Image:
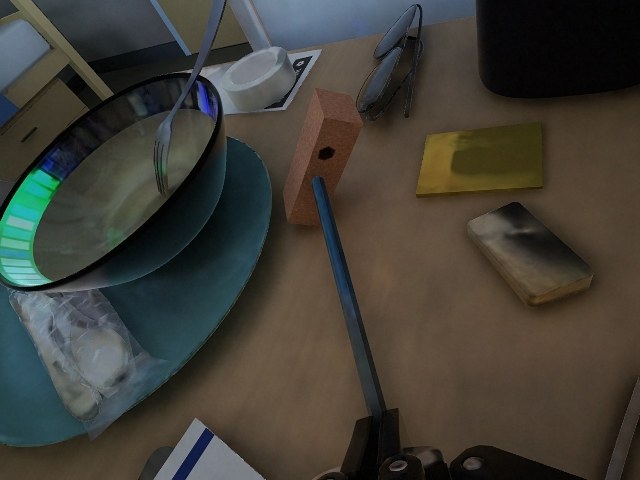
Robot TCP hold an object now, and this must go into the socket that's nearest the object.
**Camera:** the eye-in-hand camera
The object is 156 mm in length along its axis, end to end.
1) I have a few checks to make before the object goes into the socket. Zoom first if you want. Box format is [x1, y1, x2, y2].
[260, 120, 360, 220]
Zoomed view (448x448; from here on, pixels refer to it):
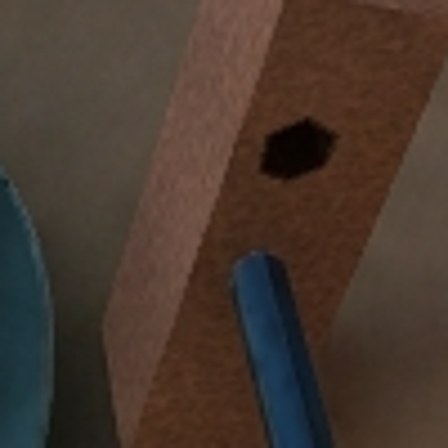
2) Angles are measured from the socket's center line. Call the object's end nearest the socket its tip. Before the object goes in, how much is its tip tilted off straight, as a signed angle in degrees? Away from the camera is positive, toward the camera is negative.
-7°
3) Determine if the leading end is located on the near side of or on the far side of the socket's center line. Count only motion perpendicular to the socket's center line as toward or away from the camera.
far side
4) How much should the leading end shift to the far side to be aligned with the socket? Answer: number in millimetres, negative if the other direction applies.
-9.0
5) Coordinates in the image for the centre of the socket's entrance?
(297, 150)
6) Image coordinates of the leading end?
(254, 268)
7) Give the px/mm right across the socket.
7.9
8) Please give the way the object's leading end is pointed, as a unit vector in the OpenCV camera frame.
[-0.19, -0.82, 0.55]
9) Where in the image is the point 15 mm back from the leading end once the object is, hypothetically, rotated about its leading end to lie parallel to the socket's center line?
(274, 347)
